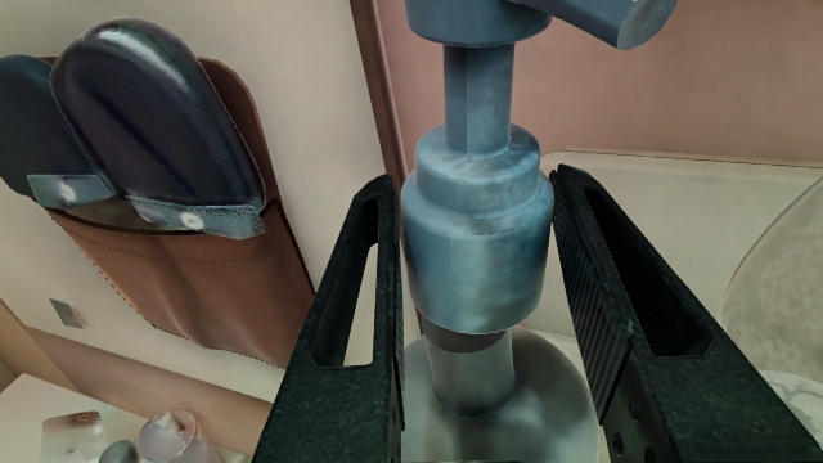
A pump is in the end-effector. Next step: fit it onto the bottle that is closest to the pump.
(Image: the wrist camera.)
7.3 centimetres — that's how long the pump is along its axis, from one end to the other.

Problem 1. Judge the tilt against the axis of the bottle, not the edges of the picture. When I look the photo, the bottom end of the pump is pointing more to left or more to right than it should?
left
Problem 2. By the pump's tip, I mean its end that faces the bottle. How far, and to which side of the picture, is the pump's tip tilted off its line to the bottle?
5° to the left
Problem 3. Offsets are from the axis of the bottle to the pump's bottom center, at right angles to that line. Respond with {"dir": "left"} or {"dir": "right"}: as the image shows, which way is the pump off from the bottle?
{"dir": "right"}
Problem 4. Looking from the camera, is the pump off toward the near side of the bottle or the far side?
Near side
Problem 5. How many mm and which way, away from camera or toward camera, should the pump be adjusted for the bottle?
12.0 mm away from the camera.
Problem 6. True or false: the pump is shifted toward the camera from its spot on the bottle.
True
